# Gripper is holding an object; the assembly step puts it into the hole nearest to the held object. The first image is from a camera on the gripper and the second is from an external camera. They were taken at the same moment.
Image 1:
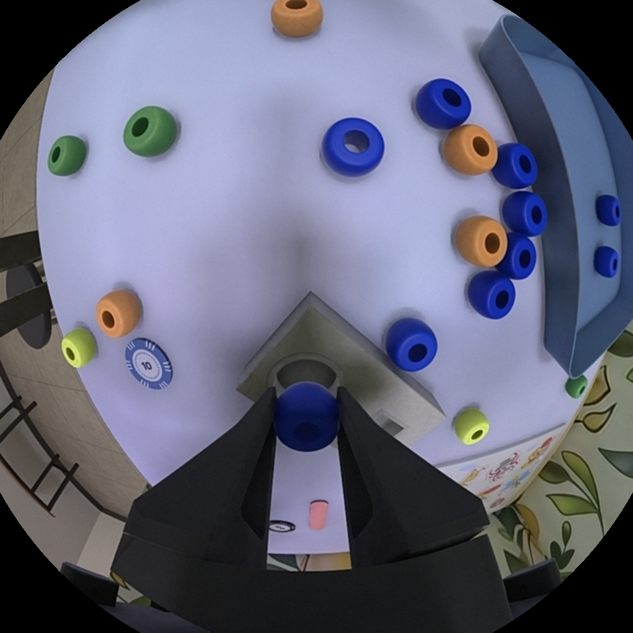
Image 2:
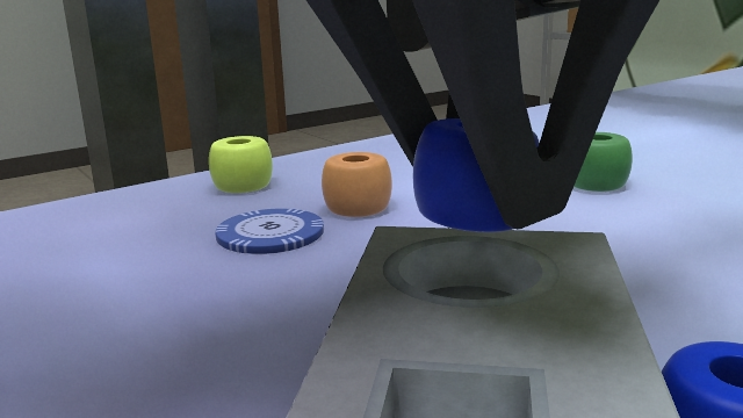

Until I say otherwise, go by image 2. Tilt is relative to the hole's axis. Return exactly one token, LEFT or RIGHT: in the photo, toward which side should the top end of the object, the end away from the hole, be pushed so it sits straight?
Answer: LEFT

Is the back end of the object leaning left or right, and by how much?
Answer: Right, 4.8°

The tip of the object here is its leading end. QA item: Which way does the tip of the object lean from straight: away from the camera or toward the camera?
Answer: The tip leans 3.5° toward the camera.

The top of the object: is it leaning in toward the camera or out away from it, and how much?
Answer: Out away from the camera, 3.5 degrees
